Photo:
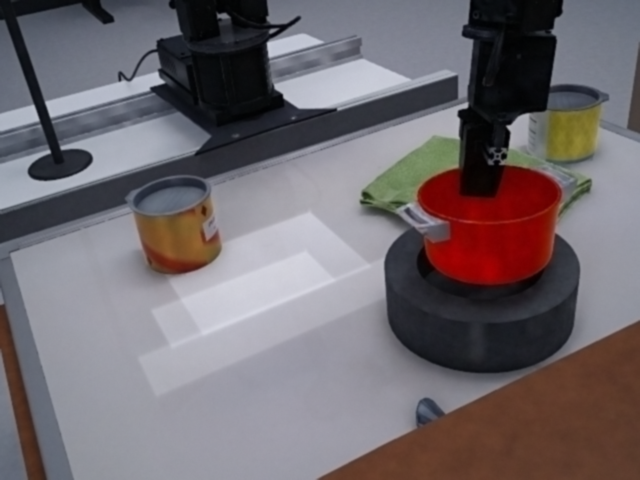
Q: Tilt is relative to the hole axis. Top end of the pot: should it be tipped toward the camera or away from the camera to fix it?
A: toward
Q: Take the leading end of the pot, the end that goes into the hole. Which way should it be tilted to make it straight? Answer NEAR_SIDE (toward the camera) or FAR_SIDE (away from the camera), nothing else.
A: FAR_SIDE
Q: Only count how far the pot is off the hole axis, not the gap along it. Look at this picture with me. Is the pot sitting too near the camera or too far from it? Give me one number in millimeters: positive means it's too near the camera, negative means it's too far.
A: +9.0 mm
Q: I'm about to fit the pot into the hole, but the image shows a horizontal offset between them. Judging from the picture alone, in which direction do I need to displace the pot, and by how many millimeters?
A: Left, 5.4 mm.
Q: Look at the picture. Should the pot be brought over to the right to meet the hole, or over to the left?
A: left
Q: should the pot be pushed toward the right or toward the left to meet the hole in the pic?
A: toward the left
